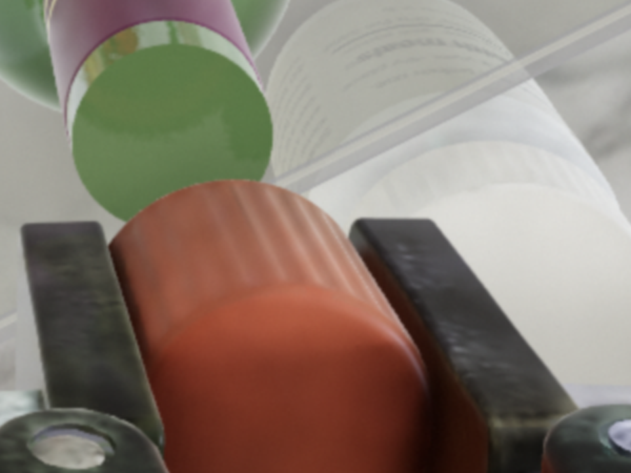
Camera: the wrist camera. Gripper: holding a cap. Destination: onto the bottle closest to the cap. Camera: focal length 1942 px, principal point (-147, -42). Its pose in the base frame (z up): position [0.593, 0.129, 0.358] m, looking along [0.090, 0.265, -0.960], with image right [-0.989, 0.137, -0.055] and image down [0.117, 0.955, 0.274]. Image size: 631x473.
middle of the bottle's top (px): (171, 139)
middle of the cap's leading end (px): (225, 310)
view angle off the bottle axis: 22°
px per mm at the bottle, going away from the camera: 9.2
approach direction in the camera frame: [0.06, -0.27, 0.96]
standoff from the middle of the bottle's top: 35.7 mm
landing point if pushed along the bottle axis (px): (180, 154)
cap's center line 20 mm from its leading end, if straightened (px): (260, 430)
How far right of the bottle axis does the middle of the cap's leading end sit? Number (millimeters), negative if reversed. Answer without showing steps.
0.5
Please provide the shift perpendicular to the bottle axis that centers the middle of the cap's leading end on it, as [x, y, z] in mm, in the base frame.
[0.8, -1.7, 0.0]
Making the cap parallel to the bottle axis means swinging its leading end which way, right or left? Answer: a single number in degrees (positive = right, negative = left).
3
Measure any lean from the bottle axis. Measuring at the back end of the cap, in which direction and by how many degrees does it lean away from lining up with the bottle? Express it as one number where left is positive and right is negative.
-3°
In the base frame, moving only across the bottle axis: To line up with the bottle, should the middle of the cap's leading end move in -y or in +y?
-y
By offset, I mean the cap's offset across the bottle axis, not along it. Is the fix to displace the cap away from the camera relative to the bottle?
No
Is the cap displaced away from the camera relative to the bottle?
Yes
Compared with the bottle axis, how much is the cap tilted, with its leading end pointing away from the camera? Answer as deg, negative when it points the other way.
0
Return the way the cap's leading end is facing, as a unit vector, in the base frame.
[0.06, 0.01, -1.00]
